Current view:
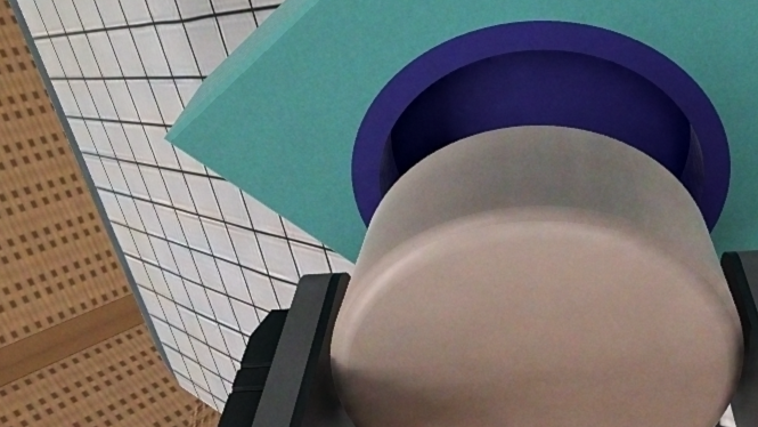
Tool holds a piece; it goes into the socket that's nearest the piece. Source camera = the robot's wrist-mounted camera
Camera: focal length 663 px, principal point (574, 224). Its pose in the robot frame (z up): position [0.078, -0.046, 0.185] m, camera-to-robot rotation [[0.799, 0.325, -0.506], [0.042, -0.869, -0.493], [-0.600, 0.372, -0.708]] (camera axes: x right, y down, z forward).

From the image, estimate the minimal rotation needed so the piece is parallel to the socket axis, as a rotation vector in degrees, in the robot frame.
[5, 1, -5]
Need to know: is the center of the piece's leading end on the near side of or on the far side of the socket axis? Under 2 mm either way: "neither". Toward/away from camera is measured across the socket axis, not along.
neither
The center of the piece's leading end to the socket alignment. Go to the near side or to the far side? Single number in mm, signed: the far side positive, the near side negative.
-1.1
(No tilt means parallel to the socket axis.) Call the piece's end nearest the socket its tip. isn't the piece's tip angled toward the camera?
no
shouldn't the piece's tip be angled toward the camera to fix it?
yes
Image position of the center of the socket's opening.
(544, 196)
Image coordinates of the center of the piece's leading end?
(539, 278)
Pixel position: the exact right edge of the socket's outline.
(702, 192)
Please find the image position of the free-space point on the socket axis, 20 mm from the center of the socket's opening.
(546, 265)
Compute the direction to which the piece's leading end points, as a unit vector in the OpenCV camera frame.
[-0.05, -0.58, 0.81]
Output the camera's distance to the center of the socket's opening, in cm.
13.9 cm
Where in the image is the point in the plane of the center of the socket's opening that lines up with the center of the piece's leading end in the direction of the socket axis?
(538, 200)
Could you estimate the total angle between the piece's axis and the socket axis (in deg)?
7 degrees
